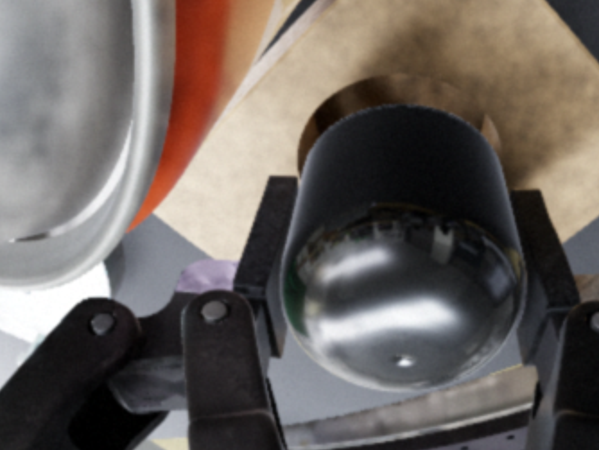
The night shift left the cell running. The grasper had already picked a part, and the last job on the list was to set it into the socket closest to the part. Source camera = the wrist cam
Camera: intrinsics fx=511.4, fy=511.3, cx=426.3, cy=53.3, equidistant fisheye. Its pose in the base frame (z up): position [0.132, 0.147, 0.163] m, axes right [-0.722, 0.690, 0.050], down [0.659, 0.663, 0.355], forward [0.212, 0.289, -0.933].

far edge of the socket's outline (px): (401, 245)

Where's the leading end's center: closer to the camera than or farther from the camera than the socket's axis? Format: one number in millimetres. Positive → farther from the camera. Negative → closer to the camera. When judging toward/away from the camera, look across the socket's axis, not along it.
4

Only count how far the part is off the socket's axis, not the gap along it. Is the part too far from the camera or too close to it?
Too far from the camera, by 4 mm.
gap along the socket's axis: 5 mm
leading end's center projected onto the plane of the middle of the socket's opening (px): (402, 180)
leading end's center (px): (402, 192)

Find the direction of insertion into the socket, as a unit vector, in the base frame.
[0.00, 0.00, -1.00]

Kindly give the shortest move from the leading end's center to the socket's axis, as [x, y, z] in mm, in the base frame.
[-2.2, -3.3, 0.0]
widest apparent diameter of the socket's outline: 205 px
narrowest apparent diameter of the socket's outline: 170 px
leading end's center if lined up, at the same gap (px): (399, 180)

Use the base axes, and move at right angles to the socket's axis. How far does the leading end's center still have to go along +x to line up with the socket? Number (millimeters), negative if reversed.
-2

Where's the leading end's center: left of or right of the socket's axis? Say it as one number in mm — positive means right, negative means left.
1
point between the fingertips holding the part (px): (404, 208)
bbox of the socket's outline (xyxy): [297, 74, 502, 245]
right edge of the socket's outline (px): (501, 166)

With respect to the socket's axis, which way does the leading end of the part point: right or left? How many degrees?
0.7 deg right

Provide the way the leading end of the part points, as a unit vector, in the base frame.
[-0.03, -0.01, -1.00]

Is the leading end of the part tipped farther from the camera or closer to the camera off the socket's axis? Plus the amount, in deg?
1.5 deg closer
